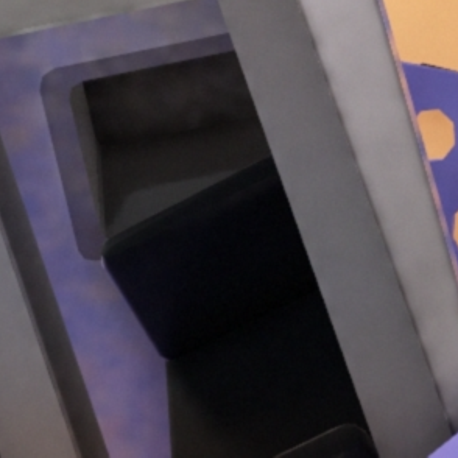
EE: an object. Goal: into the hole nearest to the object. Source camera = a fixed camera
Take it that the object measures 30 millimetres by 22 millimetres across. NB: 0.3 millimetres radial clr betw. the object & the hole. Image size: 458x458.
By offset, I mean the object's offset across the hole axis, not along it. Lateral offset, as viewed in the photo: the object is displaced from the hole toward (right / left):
Right

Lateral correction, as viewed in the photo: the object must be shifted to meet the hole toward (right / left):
Left

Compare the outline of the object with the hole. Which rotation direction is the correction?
Clockwise

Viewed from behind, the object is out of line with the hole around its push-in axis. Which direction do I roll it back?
Clockwise

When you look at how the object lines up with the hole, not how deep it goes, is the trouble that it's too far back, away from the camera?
Yes

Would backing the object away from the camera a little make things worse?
Yes
